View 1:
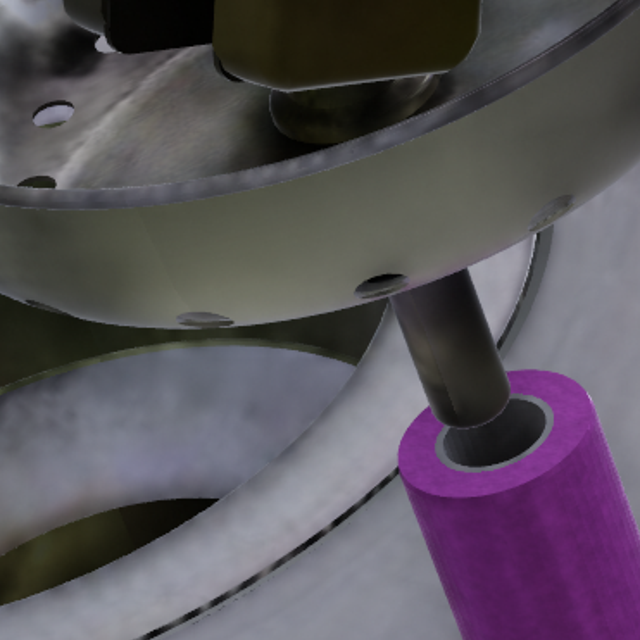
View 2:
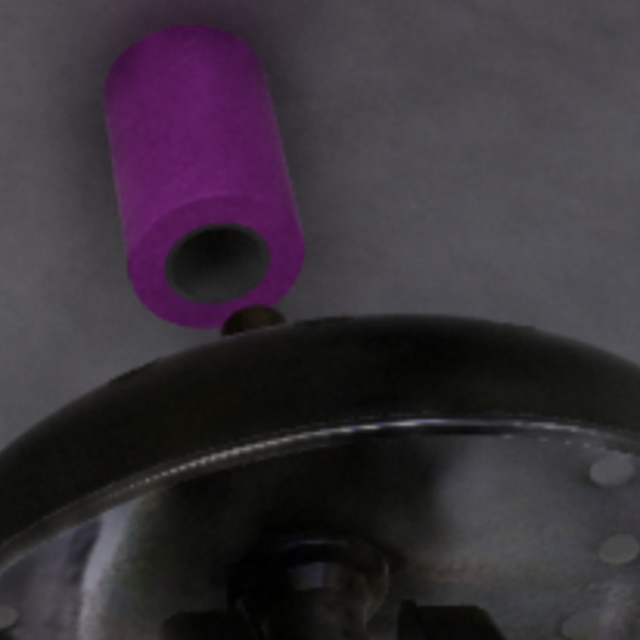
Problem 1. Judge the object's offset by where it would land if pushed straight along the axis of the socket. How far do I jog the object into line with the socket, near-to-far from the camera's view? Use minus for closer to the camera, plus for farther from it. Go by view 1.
+4.1 mm
